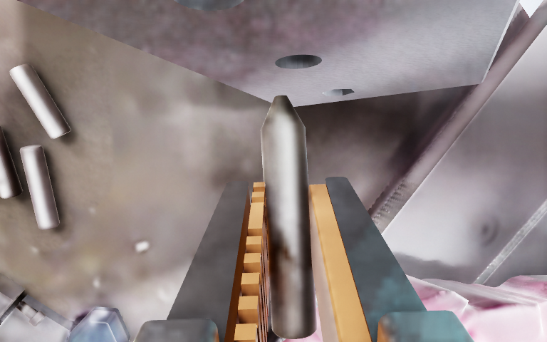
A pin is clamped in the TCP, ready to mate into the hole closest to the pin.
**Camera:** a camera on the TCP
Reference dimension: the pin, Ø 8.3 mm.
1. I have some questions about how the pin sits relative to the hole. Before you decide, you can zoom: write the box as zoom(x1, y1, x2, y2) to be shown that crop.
zoom(200, 50, 450, 300)
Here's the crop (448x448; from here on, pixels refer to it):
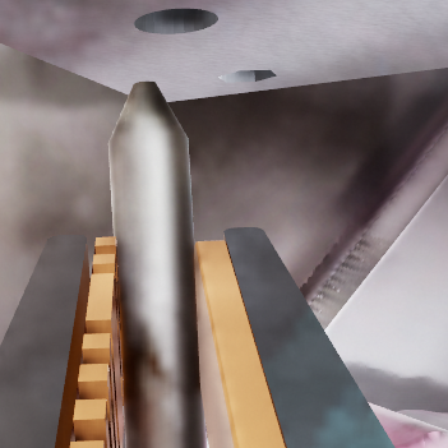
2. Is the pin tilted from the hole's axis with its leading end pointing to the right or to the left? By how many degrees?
Left, 1°
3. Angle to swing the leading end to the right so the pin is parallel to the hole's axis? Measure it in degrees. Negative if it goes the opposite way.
1
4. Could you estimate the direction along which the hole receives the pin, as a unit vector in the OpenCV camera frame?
[-0.04, -1.00, 0.02]
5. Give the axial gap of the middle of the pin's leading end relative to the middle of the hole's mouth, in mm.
7 mm
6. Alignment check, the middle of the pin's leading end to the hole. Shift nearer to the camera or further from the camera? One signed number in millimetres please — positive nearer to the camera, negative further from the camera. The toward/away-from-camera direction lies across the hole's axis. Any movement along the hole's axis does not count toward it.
-2
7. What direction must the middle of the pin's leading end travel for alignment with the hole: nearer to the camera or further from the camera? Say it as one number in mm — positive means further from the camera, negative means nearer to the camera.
2
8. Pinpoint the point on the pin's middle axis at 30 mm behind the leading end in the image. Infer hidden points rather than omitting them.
(161, 370)
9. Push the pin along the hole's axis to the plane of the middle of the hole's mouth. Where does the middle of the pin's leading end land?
(141, 17)
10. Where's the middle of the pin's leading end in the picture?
(144, 83)
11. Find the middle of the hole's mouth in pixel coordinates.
(175, 22)
